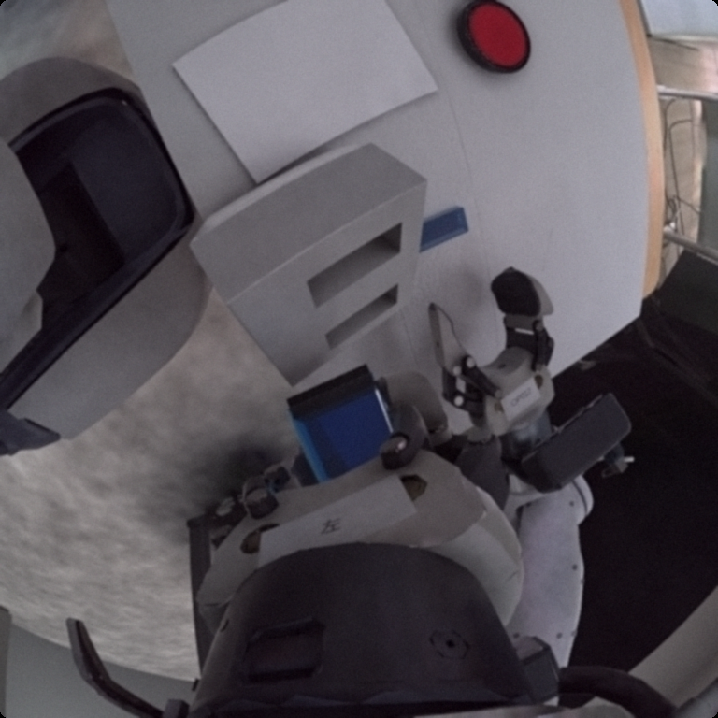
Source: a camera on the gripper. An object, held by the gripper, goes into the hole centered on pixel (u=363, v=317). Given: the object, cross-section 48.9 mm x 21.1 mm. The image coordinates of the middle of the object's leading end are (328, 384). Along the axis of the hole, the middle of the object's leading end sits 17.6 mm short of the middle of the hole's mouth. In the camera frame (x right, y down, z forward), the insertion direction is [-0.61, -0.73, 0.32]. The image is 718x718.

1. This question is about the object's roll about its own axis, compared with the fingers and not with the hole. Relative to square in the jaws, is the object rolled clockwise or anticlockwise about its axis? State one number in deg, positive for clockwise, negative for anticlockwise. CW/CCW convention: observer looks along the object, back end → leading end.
1
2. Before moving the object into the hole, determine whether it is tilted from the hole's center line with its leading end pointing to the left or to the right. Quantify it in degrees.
right, 15°
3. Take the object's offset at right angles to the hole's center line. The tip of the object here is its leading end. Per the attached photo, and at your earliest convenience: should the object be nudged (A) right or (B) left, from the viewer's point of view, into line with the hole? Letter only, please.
A
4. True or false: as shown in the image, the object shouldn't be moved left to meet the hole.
True
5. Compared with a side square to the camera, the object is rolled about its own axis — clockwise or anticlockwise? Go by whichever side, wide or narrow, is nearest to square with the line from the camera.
anticlockwise
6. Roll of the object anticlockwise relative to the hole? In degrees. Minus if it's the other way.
6
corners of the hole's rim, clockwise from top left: (324, 334), (398, 282), (397, 303), (330, 350)
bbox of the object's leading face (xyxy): [285, 362, 369, 403]
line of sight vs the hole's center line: 67°
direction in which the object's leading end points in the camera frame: [-0.39, -0.87, 0.32]
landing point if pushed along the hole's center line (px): (310, 360)
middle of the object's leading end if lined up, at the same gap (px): (383, 339)
